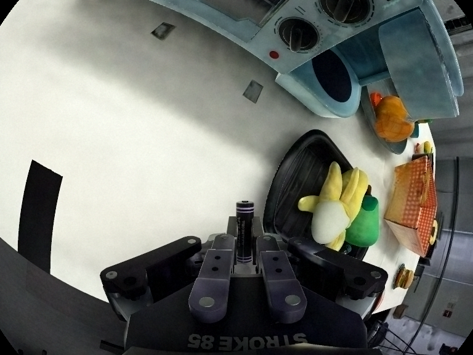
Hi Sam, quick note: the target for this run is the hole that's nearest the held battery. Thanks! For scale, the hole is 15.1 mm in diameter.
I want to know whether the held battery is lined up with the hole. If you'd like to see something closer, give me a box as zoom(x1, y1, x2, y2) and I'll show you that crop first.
zoom(200, 180, 300, 280)
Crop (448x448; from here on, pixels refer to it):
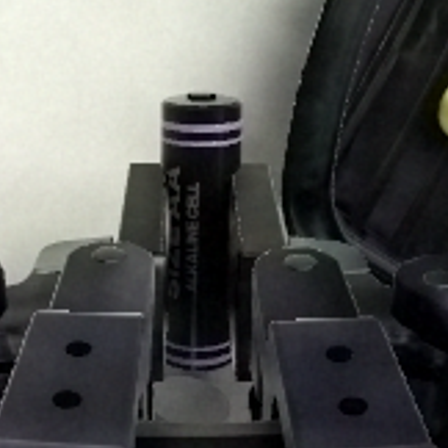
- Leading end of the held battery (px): [197, 356]
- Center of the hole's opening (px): [189, 401]
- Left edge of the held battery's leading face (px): [160, 354]
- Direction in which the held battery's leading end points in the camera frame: [0.00, 1.00, 0.03]
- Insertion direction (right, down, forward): [-0.19, 0.96, 0.19]
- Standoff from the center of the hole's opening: 3.3 mm
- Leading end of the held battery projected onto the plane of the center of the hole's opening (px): [194, 370]
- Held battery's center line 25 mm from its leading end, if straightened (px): [227, 243]
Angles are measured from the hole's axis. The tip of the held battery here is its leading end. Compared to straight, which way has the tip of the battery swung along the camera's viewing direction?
Toward the camera
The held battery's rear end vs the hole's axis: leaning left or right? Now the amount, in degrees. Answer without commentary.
12 degrees left
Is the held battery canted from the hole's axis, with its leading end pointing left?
No
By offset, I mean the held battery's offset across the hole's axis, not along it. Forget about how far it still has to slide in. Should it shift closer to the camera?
Yes
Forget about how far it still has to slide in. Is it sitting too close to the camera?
No
